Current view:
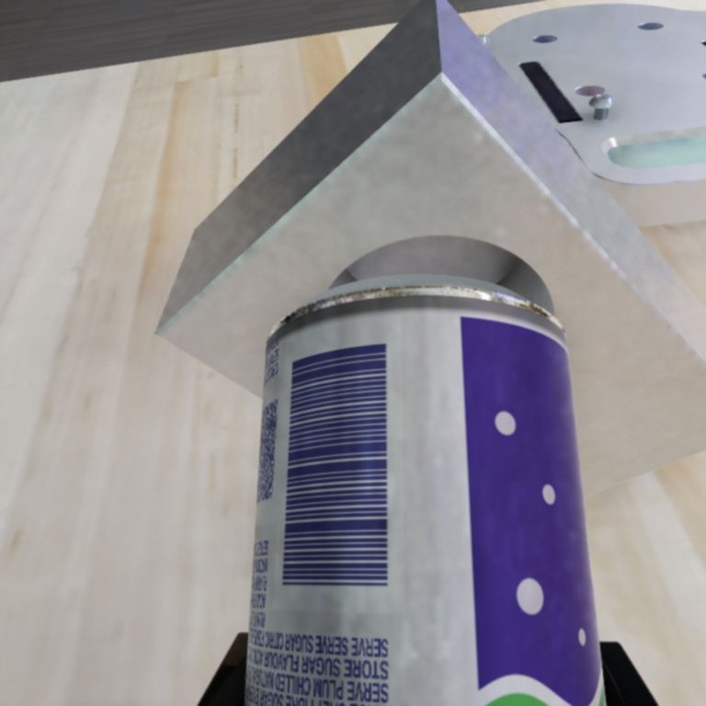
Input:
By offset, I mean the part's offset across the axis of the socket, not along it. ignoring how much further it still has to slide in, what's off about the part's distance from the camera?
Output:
it's too close
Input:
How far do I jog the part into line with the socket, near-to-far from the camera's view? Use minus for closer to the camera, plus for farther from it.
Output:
+23.2 mm
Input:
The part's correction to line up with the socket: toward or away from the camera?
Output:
Away
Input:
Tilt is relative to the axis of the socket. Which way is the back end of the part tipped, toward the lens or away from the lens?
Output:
Away from the lens
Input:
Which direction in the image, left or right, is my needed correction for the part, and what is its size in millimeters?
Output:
Right, 4.3 mm
